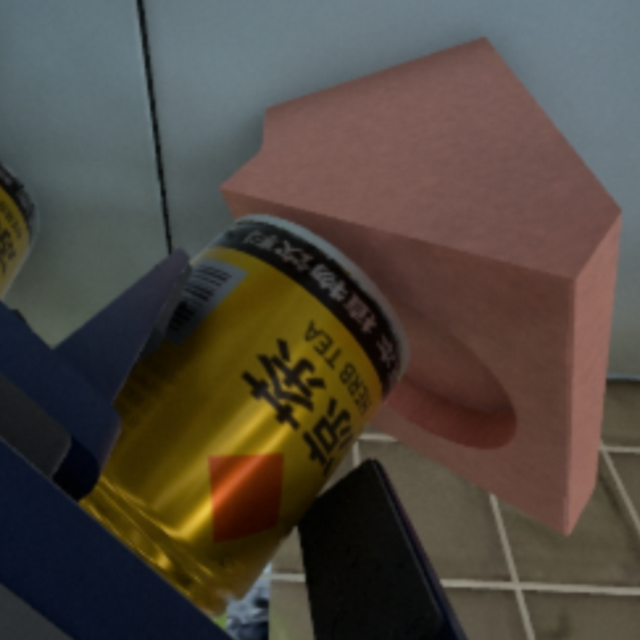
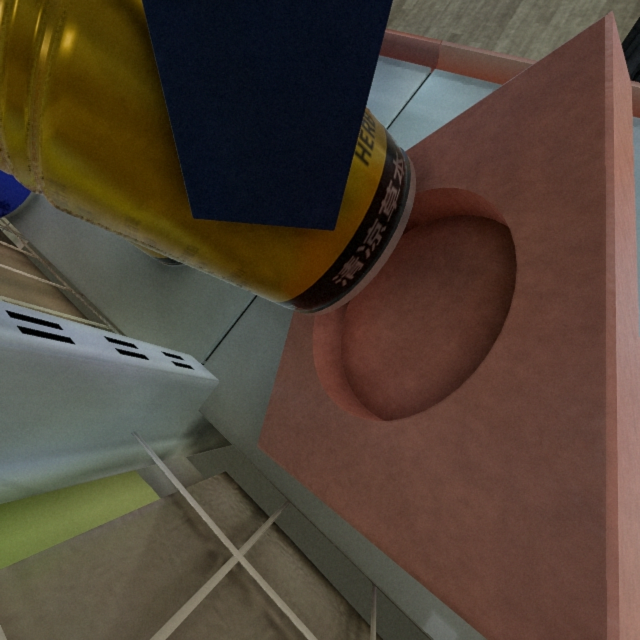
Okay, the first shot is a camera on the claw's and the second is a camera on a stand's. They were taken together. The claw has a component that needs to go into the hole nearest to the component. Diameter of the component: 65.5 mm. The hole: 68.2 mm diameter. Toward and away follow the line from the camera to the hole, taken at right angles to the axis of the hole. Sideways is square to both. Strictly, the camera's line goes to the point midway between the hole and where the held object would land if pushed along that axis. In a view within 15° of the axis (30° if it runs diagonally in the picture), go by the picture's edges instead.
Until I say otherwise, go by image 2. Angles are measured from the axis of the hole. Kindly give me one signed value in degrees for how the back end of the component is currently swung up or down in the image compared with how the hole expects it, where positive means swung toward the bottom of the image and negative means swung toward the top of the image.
-2°

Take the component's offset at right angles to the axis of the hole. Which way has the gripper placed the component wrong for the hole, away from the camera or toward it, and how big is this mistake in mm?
Away from the camera, 32.8 mm.

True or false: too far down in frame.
False

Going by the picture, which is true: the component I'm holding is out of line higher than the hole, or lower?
higher

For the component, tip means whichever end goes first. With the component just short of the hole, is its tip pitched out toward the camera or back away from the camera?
Back away from the camera

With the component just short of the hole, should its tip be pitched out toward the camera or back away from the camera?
Out toward the camera

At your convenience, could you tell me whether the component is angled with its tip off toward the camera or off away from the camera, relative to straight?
Away
